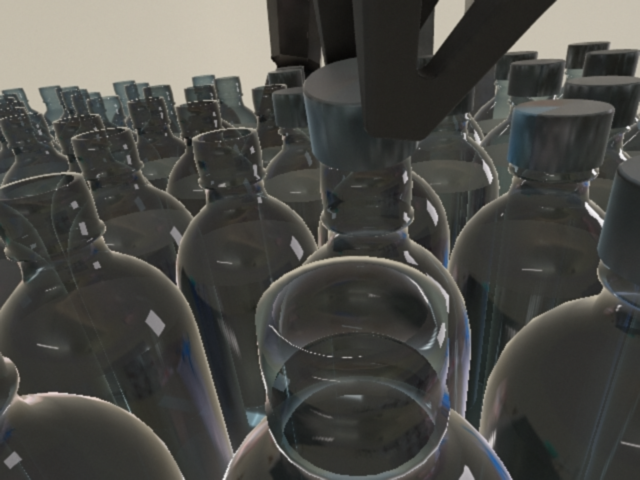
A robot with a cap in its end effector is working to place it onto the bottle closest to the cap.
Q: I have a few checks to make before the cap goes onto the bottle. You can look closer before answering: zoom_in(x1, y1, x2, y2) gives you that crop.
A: zoom_in(270, 50, 440, 220)
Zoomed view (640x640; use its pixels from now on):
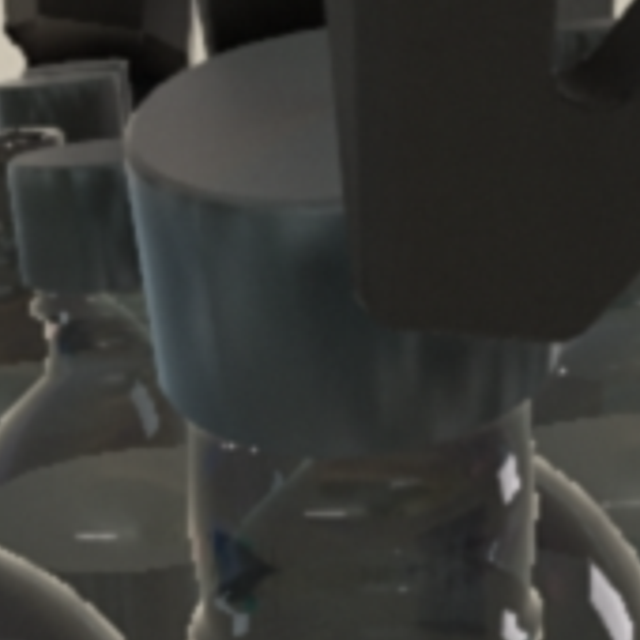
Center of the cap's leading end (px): (355, 345)
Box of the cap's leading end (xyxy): [158, 250, 560, 458]
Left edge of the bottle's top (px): (185, 418)
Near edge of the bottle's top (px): (358, 461)
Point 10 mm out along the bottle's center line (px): (350, 264)
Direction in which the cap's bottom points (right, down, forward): [0.13, 0.73, 0.67]
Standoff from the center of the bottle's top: 4.6 mm
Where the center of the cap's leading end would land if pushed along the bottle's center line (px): (358, 409)
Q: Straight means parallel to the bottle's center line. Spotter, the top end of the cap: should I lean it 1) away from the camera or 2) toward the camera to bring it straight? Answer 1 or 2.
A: 1
